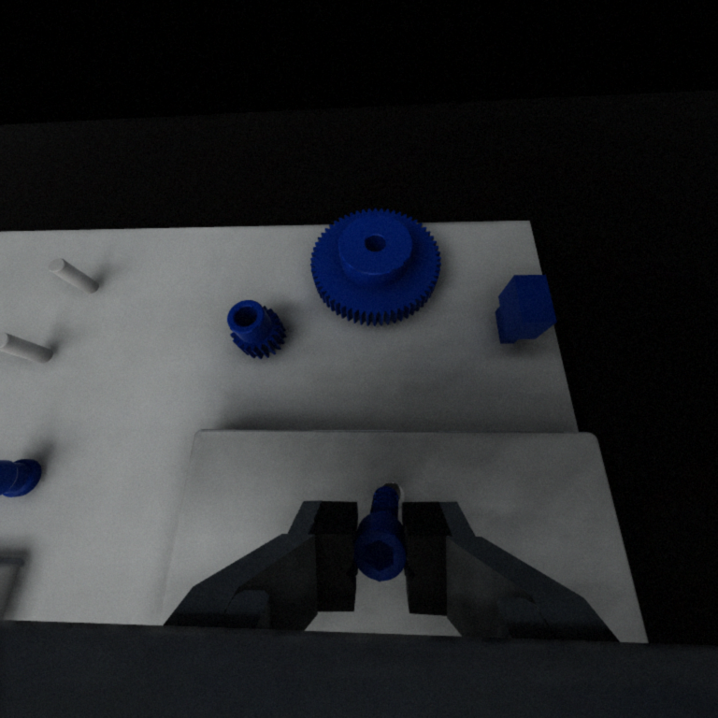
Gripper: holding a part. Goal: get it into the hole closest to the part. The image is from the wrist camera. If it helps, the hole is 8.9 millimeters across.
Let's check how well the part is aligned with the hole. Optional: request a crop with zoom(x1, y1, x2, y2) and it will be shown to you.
zoom(300, 440, 440, 580)
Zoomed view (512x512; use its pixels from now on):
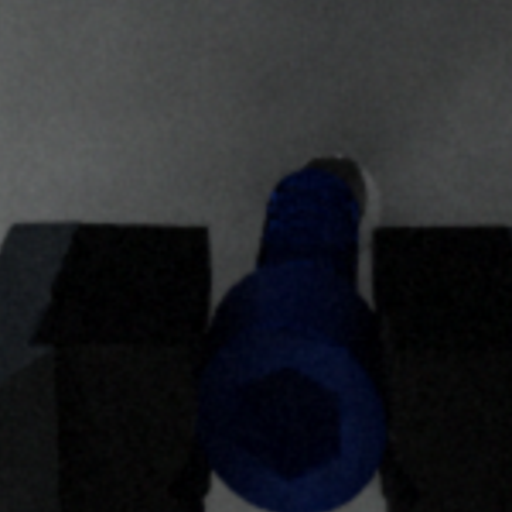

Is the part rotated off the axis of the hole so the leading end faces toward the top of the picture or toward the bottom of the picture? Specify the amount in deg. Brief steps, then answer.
Leading end at (313, 210)
20 mm back along its center line: (297, 347)
If it were straight, that would be at (325, 236)
The difference has a component of 114.8 px toward the bottom of the picture
At about 15.57 px/mm, that's 114.8 / 15.57 = 7.4 mm
Its tail end leans asin(7.4 / 20) = 22° that way, so its leading end points toward the top of the picture
Final answer: 22° up

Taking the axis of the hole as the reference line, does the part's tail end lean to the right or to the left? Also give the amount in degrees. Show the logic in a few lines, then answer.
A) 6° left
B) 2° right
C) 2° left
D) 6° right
Leading end at (313, 210)
20 mm back along its center line: (297, 347)
If it were straight, that would be at (325, 236)
The difference has a component of 30.6 px to the left
At about 13.81 px/mm, that's 30.6 / 13.81 = 2.2 mm
Its tail end leans asin(2.2 / 20) = 6° that way, so its leading end points to the right
Final answer: A

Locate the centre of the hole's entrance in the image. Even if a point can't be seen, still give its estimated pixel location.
(333, 207)

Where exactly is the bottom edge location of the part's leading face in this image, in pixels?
(316, 256)

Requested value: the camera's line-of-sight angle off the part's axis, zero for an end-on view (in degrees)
27

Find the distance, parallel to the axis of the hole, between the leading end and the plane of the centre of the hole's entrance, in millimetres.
Hard to tell from nearly end-on: probably 3 to 16 mm. A side view would help.

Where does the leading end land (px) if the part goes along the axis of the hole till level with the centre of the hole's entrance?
(310, 204)
